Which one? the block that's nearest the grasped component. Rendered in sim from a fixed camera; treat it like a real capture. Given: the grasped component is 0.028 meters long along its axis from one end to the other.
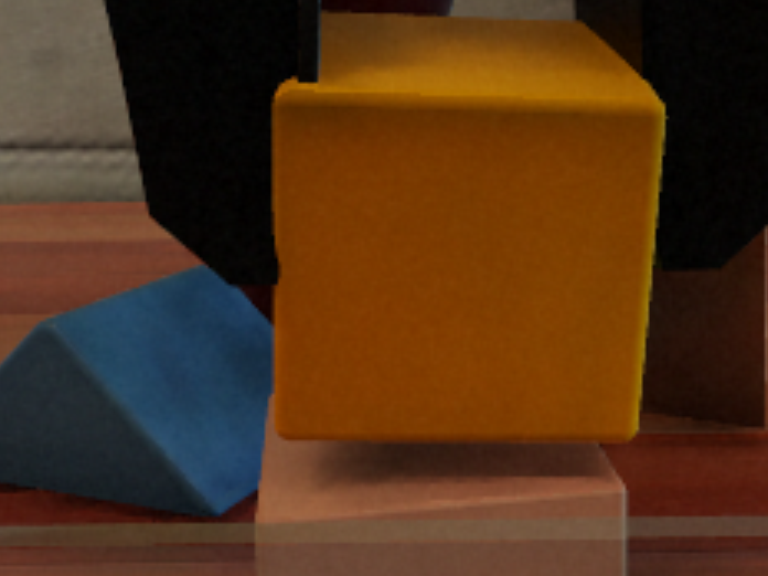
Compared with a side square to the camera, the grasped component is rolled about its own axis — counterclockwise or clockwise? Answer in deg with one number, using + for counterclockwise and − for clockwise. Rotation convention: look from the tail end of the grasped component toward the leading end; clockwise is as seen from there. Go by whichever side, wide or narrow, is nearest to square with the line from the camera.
+2
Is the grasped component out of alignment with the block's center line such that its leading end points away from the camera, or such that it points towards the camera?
away
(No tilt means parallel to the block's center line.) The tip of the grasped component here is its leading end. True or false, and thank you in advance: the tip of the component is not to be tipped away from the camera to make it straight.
True
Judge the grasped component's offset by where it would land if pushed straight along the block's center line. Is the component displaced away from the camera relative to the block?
Yes
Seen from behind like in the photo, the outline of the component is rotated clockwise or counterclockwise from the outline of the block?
clockwise
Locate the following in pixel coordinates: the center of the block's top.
(429, 433)
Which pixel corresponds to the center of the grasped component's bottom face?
(454, 359)
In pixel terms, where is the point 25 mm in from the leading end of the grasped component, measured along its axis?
(466, 88)
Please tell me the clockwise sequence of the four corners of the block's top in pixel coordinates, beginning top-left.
(267, 391), (556, 372), (630, 486), (252, 519)
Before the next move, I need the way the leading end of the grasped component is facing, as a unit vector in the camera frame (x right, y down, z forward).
[-0.06, 0.96, 0.27]
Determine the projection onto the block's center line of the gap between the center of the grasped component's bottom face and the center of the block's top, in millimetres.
5.8 mm
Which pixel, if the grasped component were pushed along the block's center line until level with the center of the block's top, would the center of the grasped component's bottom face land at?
(455, 423)
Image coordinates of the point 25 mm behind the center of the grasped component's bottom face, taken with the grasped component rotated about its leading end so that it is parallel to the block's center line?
(450, 78)
